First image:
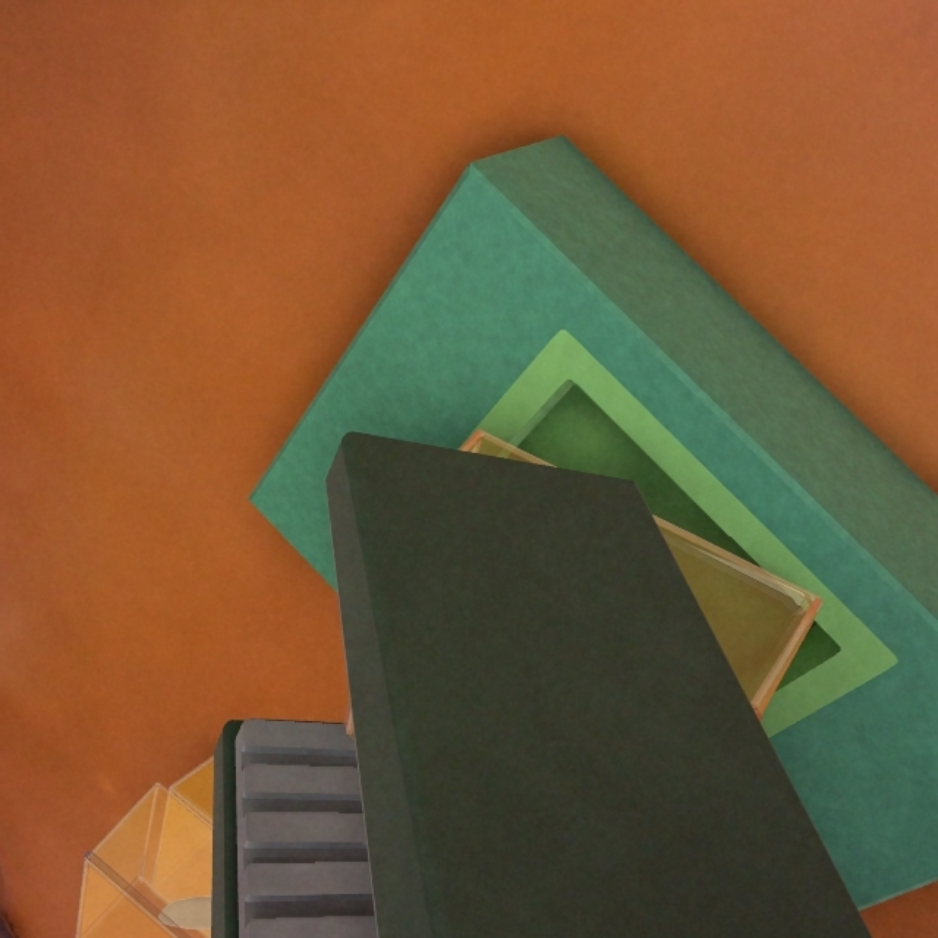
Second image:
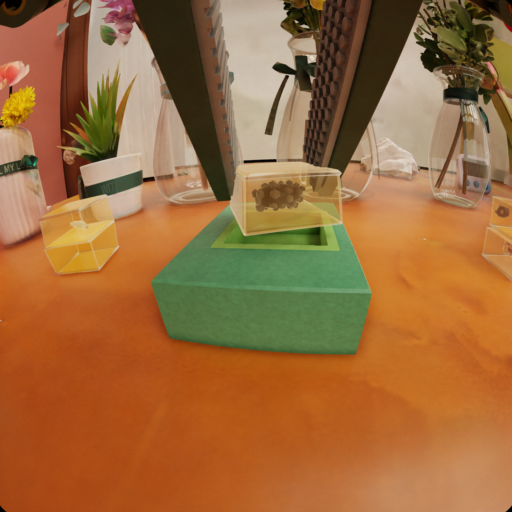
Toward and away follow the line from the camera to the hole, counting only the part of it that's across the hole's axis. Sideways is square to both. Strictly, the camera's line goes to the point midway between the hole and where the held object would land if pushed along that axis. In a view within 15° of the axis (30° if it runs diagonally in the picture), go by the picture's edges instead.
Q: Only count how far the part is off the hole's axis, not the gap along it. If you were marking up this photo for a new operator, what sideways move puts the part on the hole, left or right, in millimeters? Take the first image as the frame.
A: Left, 2 mm

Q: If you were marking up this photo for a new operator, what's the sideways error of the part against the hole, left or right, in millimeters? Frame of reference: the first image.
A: Right, 2 mm

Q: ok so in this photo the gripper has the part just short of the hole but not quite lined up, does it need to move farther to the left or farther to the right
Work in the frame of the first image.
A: farther to the left

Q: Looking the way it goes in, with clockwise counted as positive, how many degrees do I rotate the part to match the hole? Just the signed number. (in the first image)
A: +23

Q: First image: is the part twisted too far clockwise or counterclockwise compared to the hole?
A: counterclockwise

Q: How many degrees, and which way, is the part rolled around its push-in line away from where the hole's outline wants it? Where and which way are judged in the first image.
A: 23° counterclockwise.
